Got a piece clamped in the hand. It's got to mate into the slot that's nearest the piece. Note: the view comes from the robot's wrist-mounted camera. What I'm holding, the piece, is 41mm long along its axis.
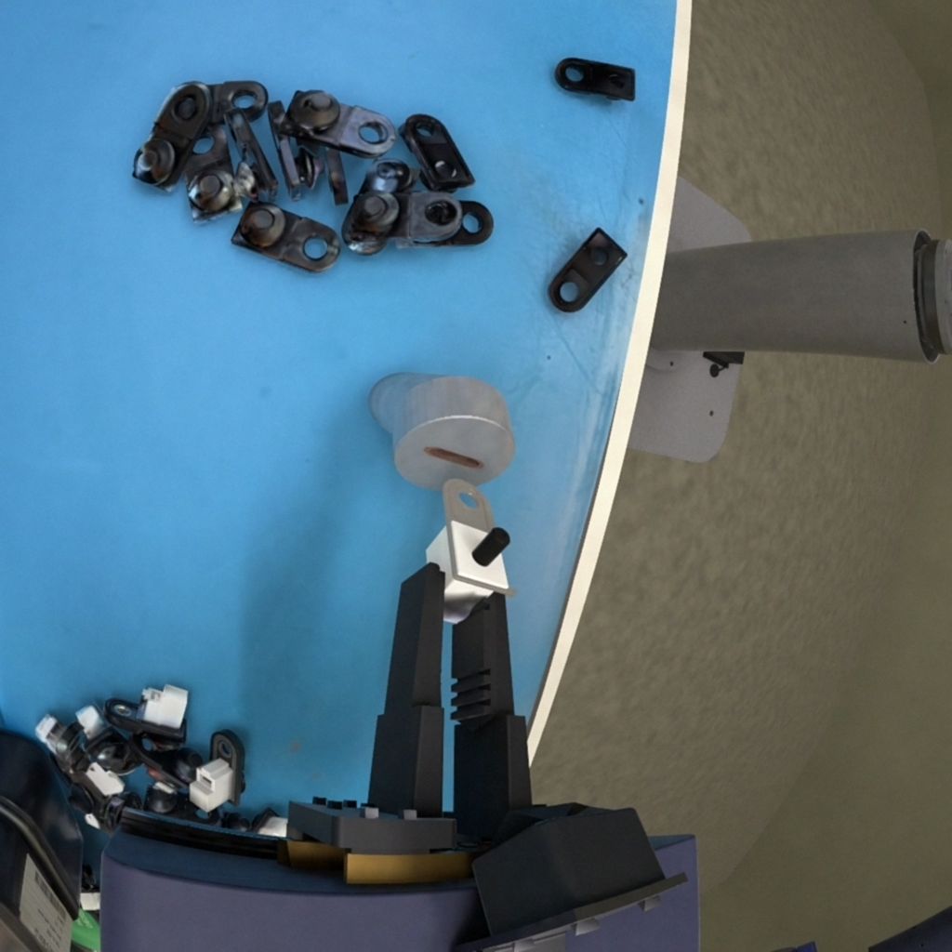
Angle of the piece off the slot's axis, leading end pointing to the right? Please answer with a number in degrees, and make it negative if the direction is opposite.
-1
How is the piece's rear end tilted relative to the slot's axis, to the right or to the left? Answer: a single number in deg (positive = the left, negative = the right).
-1
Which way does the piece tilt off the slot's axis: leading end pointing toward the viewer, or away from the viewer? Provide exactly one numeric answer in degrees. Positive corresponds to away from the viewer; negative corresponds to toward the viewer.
16
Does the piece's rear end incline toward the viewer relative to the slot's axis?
Yes
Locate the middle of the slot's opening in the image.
[454, 457]
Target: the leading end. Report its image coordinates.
[464, 481]
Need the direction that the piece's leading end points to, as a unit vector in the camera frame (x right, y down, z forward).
[-0.13, -0.64, 0.76]
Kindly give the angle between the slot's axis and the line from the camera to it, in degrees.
54
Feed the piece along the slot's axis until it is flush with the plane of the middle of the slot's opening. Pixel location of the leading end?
[461, 456]
